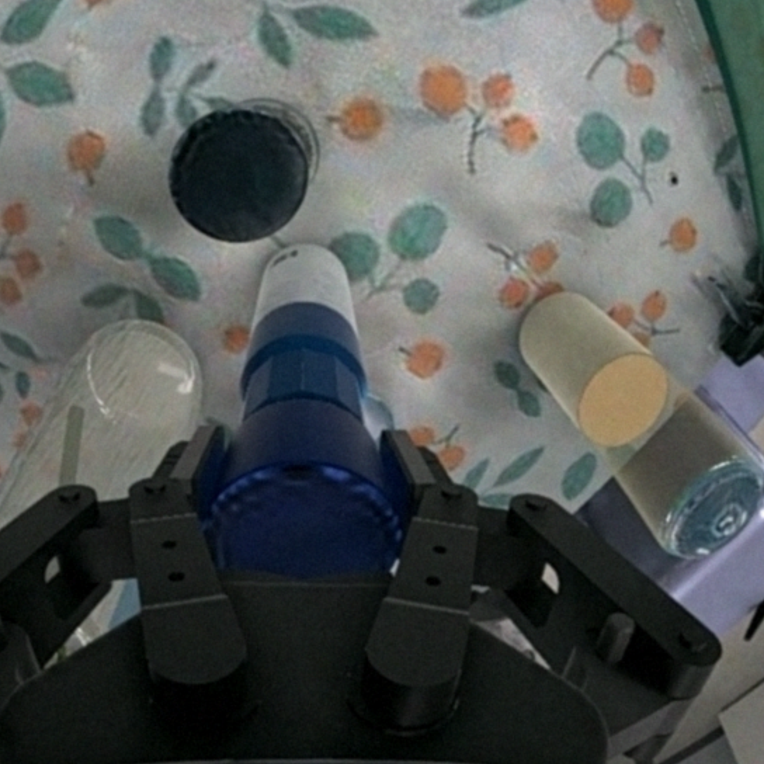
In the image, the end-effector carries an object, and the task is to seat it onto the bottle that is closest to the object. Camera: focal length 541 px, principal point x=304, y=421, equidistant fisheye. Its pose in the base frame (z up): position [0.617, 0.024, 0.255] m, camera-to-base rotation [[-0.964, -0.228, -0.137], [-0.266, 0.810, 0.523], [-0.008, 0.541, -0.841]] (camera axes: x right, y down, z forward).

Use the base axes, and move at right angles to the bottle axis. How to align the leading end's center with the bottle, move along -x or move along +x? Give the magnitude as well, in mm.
+x, 0.1 mm

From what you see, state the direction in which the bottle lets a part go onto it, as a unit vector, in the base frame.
[0.00, 0.00, -1.00]

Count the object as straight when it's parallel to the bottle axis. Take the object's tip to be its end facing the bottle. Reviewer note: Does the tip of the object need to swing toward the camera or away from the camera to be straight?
The tip needs to swing 3° toward the camera.

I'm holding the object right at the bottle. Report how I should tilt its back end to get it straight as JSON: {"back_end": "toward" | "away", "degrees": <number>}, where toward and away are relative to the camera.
{"back_end": "away", "degrees": 3}

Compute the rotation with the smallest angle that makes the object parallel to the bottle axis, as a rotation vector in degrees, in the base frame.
[-3, -1, 0]

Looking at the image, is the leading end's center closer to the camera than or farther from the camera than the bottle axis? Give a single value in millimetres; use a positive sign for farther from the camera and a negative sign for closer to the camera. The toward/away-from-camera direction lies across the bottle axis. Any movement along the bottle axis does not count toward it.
+0.3

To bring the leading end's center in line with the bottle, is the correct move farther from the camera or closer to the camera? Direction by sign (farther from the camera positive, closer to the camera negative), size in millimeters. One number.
-0.3
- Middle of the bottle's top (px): x=302, y=449
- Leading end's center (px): x=301, y=468
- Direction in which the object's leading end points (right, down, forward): [0.00, -0.49, 0.87]
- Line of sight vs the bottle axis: 36°
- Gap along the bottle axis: 9.2 mm
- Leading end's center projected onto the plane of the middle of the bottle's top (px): x=302, y=449
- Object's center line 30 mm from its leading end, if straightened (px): x=300, y=540
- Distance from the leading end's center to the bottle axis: 0.3 mm
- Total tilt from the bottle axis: 3°
